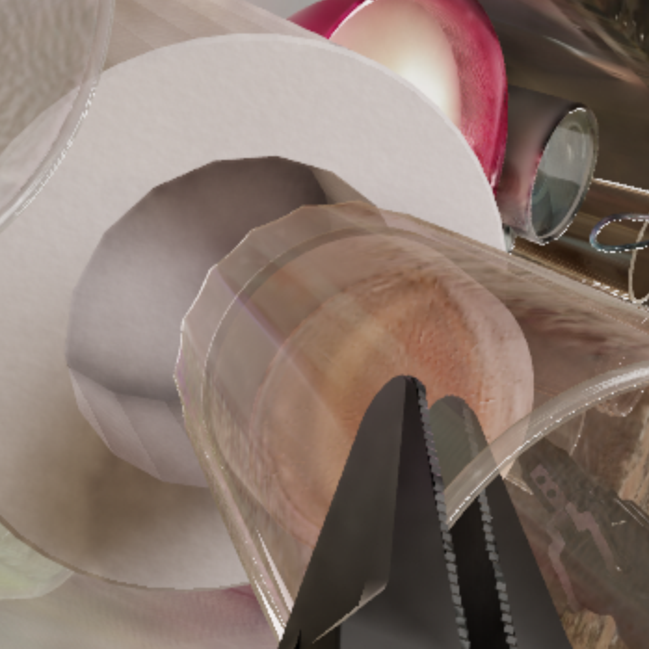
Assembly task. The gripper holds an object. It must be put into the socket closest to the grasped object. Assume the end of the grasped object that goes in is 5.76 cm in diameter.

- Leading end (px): (325, 346)
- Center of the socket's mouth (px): (247, 326)
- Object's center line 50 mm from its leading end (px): (463, 479)
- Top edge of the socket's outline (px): (236, 156)
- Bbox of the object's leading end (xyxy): [171, 200, 463, 487]
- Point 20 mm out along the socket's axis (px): (286, 371)
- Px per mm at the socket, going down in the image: 5.5
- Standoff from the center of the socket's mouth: 0.0135 m
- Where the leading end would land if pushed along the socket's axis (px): (297, 318)
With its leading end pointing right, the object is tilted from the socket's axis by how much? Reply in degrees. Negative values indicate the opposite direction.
-1
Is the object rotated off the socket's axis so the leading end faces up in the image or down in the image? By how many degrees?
0°
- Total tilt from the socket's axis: 1°
